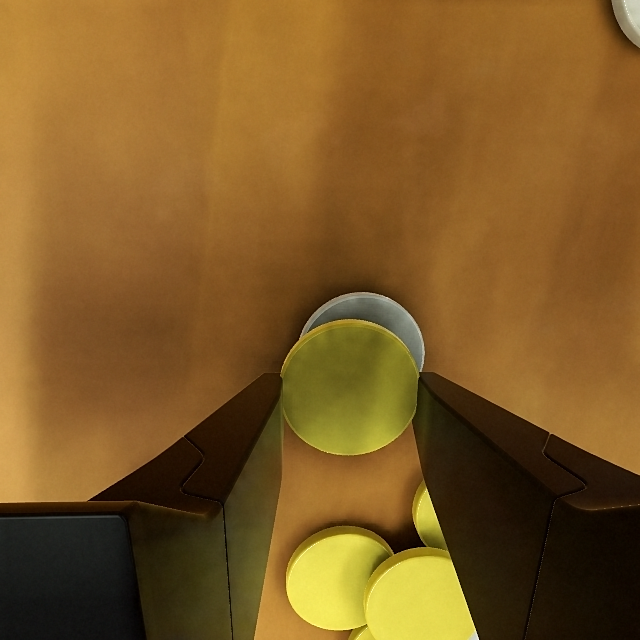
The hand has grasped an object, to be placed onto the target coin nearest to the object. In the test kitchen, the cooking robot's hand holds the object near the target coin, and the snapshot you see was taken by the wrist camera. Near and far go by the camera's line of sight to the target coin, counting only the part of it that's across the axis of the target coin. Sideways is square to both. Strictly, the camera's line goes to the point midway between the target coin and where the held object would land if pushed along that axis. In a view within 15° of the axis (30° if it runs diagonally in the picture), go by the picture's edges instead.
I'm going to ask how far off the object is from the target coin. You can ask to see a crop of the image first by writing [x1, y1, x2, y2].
[210, 210, 510, 510]
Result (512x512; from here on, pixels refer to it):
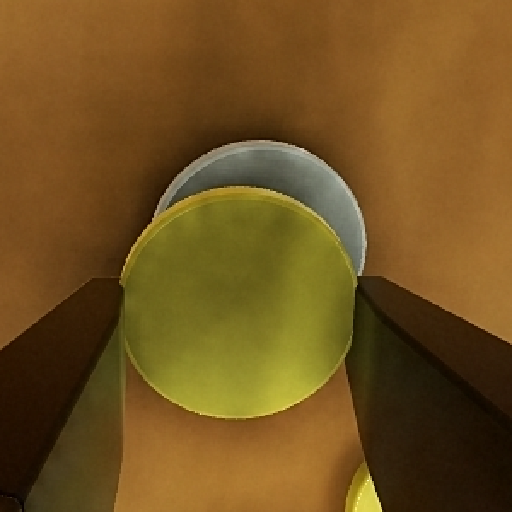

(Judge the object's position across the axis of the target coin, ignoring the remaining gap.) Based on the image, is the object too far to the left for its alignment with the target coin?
Yes

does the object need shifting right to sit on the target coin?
yes

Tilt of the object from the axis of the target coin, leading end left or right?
Right

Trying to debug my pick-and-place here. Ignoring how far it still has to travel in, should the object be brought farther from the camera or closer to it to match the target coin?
Closer

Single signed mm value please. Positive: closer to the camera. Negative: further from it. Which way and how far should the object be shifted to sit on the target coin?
1.0

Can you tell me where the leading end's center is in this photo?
(236, 299)

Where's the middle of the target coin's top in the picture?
(259, 252)

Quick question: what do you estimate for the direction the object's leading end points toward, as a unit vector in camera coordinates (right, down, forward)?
[-0.02, -0.26, 0.96]

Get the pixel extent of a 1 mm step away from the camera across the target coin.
7.3

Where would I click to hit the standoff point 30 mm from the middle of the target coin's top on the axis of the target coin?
(310, 350)

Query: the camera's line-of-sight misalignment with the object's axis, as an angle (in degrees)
23

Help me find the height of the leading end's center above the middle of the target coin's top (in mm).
8.6

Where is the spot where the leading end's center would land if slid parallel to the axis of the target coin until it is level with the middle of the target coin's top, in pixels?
(227, 275)
